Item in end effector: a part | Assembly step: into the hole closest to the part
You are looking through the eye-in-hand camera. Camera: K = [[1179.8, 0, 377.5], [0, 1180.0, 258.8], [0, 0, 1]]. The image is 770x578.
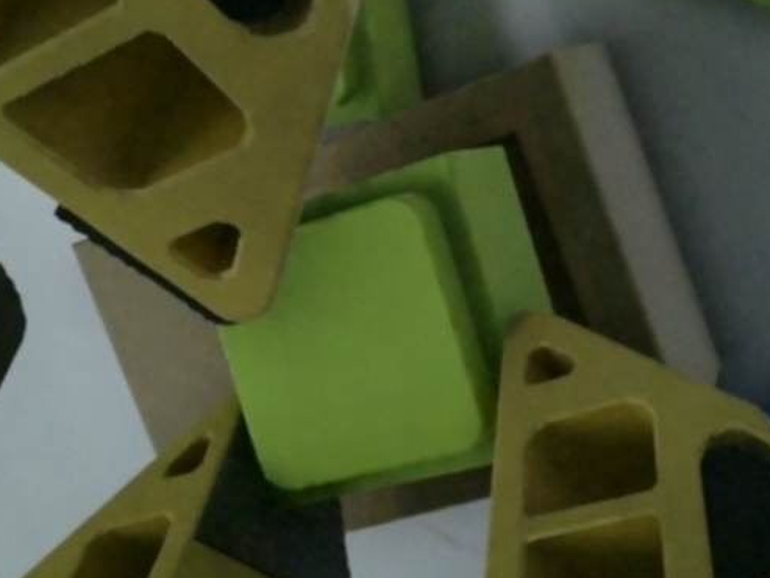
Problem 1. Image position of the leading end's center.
x=421, y=311

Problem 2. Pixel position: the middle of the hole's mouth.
x=444, y=292

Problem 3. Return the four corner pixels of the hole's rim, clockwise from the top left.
x=293, y=214, x=515, y=130, x=607, y=375, x=380, y=438

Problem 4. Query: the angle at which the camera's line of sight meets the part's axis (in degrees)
23

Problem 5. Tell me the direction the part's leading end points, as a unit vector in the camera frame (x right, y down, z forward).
[0.40, -0.13, 0.91]

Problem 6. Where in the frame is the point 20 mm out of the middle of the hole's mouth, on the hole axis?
x=392, y=333

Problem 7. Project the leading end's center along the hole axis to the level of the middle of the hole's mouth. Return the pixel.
x=445, y=292

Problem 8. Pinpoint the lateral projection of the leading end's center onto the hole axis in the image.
x=420, y=311

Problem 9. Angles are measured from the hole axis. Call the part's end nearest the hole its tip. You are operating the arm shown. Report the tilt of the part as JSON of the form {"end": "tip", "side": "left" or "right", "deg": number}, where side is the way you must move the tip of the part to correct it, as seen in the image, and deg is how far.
{"end": "tip", "side": "left", "deg": 3}

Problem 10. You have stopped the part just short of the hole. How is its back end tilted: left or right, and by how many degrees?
Left, 3°

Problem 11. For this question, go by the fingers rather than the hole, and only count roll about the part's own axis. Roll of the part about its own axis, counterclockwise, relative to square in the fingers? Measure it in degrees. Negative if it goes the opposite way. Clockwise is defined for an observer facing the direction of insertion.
-1

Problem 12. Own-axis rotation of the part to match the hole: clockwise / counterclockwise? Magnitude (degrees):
2 deg counterclockwise

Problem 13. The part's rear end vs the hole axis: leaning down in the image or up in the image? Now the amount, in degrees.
4 deg up

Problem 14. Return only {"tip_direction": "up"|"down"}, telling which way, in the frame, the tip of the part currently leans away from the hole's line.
{"tip_direction": "down"}
